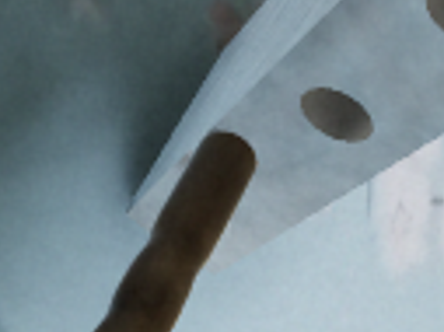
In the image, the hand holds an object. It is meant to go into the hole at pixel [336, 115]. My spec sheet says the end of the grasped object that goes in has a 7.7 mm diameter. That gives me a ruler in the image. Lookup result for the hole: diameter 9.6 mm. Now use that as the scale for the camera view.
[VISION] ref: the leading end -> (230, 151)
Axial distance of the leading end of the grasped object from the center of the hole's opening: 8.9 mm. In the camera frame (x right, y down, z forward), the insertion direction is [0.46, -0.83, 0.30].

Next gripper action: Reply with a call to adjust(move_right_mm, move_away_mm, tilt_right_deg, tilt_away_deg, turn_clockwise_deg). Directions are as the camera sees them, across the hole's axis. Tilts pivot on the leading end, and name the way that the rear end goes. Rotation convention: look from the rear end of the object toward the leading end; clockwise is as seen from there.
adjust(9.1, -4.5, -2, 13, 0)
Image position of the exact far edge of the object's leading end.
(221, 170)
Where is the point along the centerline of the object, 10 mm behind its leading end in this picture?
(199, 207)
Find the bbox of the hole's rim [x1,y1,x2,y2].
[300, 87, 373, 142]
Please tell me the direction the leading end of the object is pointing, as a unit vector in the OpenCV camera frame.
[0.39, -0.77, 0.51]
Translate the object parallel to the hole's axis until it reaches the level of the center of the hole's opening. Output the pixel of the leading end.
(262, 96)
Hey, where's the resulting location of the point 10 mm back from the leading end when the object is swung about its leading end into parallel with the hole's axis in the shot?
(192, 215)
